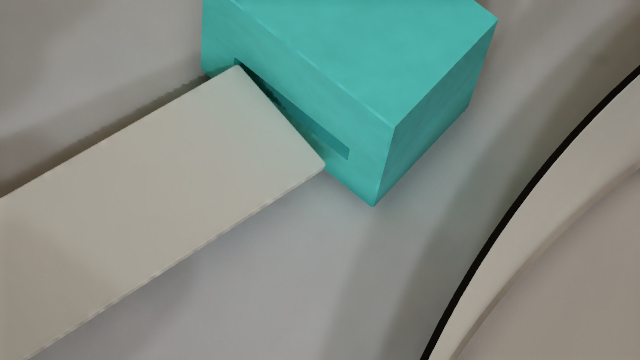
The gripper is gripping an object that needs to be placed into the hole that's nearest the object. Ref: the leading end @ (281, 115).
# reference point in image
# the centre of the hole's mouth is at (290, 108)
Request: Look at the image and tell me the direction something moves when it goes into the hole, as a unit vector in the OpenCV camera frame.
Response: [0.65, -0.67, 0.37]
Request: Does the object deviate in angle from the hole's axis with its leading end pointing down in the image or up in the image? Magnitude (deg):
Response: down, 11.3 degrees
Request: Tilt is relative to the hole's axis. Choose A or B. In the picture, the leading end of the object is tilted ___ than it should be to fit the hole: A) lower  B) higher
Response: A
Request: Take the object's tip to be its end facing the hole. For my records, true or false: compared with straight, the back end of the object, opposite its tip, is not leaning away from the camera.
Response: True
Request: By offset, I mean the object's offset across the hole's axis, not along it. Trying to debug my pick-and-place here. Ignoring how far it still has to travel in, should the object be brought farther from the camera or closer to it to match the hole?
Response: Farther
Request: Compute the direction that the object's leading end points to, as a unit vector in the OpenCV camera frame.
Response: [0.69, -0.44, 0.58]
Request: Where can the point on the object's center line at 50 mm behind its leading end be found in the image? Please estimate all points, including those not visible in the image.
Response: (147, 196)
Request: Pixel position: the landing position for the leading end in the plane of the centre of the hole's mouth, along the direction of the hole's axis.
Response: (295, 101)
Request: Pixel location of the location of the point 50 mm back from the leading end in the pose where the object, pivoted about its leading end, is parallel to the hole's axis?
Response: (158, 238)
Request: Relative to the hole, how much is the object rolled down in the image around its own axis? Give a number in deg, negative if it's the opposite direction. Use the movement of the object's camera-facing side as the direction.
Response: 6.9
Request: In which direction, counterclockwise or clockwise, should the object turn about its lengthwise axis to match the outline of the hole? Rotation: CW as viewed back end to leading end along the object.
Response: counterclockwise
